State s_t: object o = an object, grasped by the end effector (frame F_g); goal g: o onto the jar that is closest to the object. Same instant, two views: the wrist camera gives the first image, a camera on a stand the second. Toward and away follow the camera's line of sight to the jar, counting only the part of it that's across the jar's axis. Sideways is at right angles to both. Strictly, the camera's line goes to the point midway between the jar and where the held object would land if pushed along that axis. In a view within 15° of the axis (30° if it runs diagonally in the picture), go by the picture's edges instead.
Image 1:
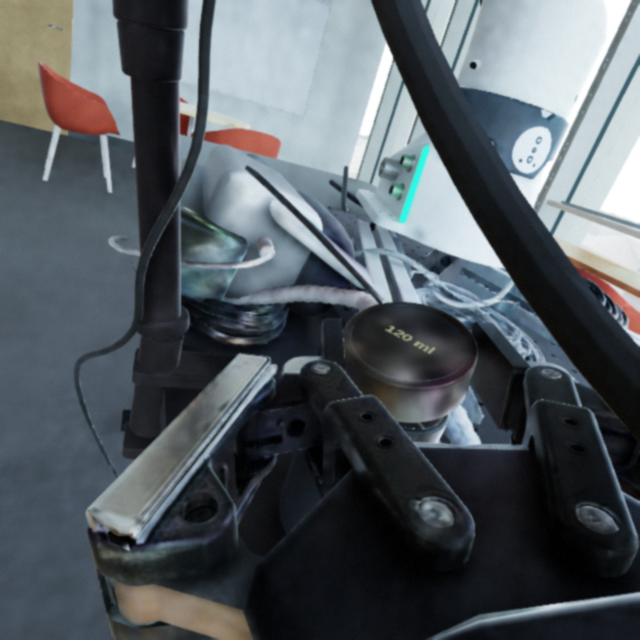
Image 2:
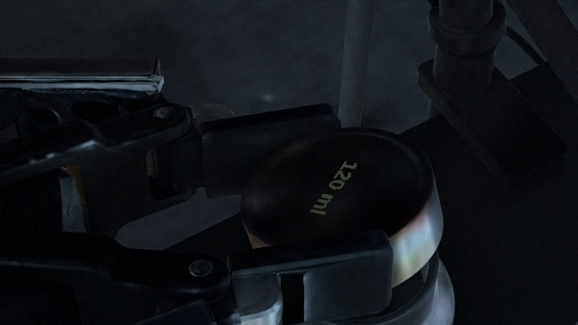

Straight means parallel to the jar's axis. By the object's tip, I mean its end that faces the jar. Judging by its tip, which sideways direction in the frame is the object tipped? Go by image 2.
Right

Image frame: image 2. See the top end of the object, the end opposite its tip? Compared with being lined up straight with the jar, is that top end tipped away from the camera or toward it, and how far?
Away from the camera, 10 degrees.

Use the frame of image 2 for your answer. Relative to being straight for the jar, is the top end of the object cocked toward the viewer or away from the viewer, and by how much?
Away from the viewer, 10°

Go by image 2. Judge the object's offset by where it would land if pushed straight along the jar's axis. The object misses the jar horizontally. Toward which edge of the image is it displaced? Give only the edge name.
left

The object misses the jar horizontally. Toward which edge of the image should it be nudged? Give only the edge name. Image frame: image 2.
right

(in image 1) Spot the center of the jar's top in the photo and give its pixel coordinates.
(394, 391)

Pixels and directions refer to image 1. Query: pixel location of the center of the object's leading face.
(403, 373)

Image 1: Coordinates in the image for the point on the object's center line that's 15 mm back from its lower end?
(409, 342)

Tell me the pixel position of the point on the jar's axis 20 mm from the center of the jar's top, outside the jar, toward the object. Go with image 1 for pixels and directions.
(412, 347)

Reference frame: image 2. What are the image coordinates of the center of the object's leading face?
(348, 233)

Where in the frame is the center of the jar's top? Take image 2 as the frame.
(350, 251)

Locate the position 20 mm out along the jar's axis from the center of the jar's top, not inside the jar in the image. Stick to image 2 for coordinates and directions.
(352, 206)

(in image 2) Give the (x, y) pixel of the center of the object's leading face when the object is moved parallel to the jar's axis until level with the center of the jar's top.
(347, 252)

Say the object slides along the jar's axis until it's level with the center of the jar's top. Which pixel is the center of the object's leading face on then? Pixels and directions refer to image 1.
(395, 392)

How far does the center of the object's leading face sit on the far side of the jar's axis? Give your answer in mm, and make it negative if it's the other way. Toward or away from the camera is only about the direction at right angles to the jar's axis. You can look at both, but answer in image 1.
-0.7

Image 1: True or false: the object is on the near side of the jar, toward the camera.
True
